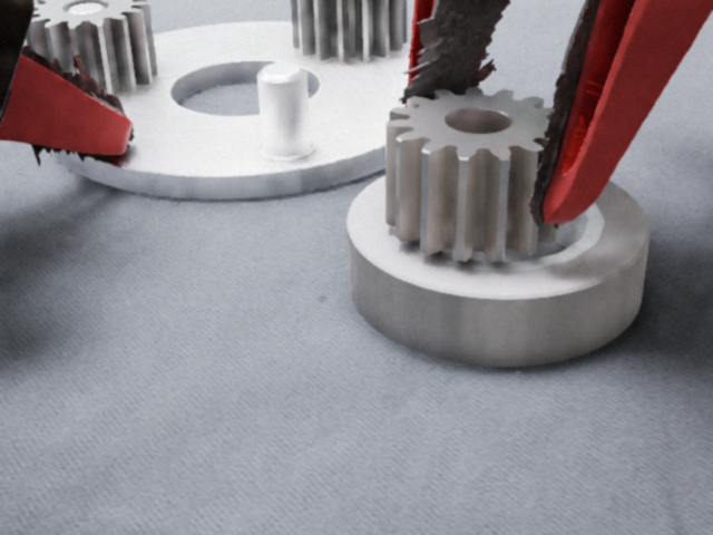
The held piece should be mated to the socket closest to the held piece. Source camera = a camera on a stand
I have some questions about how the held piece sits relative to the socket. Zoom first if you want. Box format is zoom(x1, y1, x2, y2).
zoom(273, 0, 713, 440)
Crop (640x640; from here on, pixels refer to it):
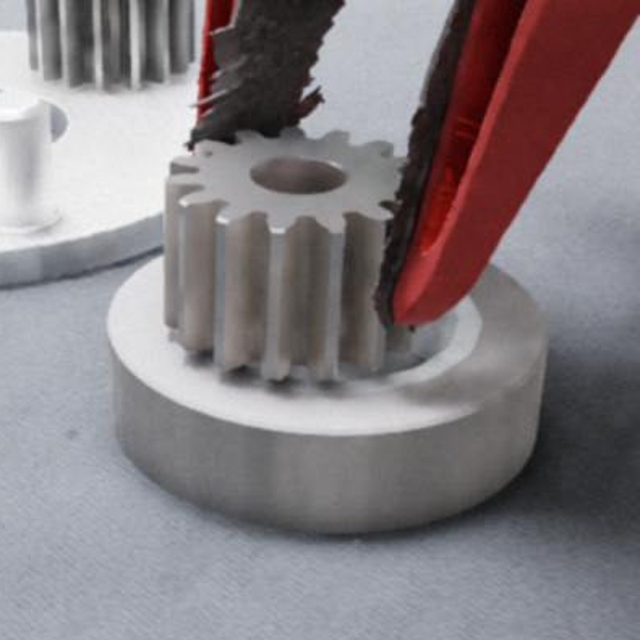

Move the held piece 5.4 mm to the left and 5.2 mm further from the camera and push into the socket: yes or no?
No. That move goes the wrong way. Move the held piece 5.4 mm to the right and 5.2 mm further from the camera. Then slide it straight in.
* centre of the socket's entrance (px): (324, 314)
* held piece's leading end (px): (292, 318)
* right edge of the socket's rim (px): (458, 318)
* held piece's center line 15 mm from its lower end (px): (296, 236)
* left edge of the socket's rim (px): (194, 310)
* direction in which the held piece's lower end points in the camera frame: [0.01, 0.86, 0.51]
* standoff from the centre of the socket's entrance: 1.8 mm
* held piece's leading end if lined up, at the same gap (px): (325, 305)
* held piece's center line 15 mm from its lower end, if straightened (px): (295, 236)
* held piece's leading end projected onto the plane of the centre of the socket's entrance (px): (291, 328)
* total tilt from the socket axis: 1°
